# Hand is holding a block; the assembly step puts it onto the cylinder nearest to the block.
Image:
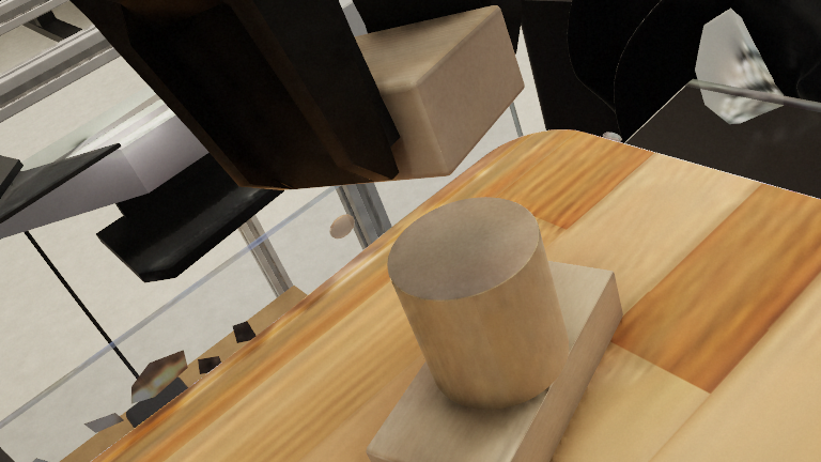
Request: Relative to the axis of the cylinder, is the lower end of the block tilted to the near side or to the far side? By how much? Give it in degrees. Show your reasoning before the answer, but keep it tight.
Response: If it were straight, the block would be seen about 61° from end-on
It's seen about 70° from end-on
Its top leans 70 - 61 = 9° to the far side, so its lower end points to the near side
Answer: 9° to the near side

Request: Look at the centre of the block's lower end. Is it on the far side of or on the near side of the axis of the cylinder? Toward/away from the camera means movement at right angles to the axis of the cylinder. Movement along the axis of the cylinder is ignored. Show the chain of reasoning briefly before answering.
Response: Lower end at (409, 139), cylinder at (461, 244)
Gap along the axis ≈ 26.8 mm
Pushed straight on, it lands at (454, 261)
Its miss has a component of 13.0 px to the near side
Scale that way ≈ 3.33 px/mm
Offset = 13.0 / 3.33 = 3.9 mm
Answer: Near side

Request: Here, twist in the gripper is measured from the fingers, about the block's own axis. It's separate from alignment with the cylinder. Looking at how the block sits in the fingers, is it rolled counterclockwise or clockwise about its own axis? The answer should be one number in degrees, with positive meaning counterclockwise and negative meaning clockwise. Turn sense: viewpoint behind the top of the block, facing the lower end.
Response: 0

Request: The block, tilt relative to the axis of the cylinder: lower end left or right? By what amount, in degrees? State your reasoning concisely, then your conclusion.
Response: Lower end at (409, 139)
10 mm back along its center line: (388, 82)
If it were straight, that would be at (390, 85)
The difference has a component of 1.0 px left
At about 6.42 px/mm, that's 1.0 / 6.42 = 0.2 mm
Its top leans asin(0.2 / 10) = 1° that way, so its lower end points right
Answer: 1° right

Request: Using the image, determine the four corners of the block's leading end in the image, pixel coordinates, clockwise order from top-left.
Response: (288, 192), (379, 110), (528, 87), (451, 178)

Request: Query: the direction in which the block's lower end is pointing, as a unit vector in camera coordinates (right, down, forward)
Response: [0.34, 0.83, 0.44]

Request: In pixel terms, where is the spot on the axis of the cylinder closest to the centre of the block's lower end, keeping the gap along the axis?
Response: (418, 123)
